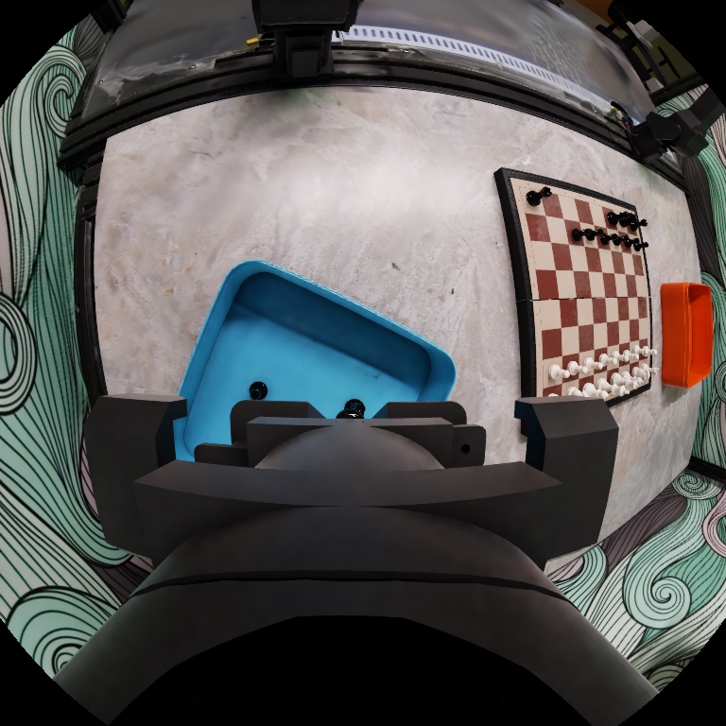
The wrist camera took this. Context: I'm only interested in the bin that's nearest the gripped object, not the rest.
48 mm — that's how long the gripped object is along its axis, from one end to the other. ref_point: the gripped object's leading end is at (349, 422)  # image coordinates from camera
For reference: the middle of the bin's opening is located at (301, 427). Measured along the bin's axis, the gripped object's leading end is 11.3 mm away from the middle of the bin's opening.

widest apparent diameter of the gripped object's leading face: 31 px
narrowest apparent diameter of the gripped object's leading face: 28 px
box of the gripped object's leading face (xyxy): [334, 407, 365, 436]
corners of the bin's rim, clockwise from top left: (239, 250), (464, 361), (360, 555), (156, 477)
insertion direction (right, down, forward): [-0.17, -0.11, 0.98]
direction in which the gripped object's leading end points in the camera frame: [-0.03, -0.16, 0.99]
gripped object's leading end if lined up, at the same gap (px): (301, 432)
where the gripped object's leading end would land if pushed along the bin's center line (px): (347, 417)

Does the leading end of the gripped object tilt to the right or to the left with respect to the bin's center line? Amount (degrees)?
8° right

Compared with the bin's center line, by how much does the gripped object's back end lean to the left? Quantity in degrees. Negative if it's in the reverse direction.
8

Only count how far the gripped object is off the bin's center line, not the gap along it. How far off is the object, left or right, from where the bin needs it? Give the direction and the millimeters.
32 mm right

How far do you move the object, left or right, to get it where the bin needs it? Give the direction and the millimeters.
32 mm left

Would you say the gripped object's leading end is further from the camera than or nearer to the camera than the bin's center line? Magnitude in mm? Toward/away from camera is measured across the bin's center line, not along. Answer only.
2 mm nearer
